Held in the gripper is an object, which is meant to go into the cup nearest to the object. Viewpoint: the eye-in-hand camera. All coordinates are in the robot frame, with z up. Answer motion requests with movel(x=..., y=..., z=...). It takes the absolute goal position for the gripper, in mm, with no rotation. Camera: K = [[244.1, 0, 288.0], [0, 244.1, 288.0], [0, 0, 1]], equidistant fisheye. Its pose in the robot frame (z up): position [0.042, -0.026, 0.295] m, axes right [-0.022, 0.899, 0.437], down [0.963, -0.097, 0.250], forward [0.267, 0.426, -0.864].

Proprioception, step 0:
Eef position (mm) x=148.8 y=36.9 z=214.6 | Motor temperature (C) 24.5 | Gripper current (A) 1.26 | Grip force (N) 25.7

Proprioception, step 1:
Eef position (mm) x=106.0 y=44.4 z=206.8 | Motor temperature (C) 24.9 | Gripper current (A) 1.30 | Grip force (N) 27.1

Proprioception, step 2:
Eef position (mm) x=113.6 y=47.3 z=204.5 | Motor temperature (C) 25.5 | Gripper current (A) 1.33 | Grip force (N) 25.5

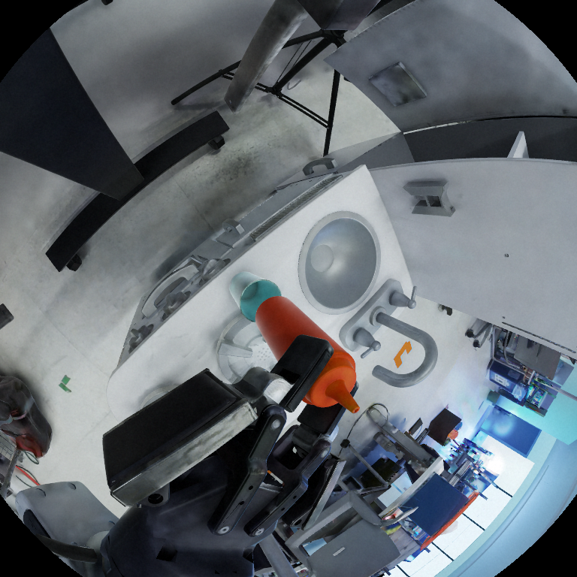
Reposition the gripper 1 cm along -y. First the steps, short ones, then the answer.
Now at x=113.6 y=47.3 z=204.5
Move by x=0.0 y=-10.0 z=0.0
x: 113.6 + 0.0 = 113.6
y: 47.3 - 10.0 = 37.3
z: 204.5 + 0.0 = 204.5
Final answer: movel(x=113.6, y=37.3, z=204.5)
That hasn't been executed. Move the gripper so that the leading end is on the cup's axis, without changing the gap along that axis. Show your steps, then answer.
Now at x=113.6 y=47.3 z=204.5
Move by x=8.6 y=9.8 z=0.0
x: 113.6 + 8.6 = 122.2
y: 47.3 + 9.8 = 57.1
z: 204.5 + 0.0 = 204.5
Final answer: movel(x=122.2, y=57.1, z=204.5)
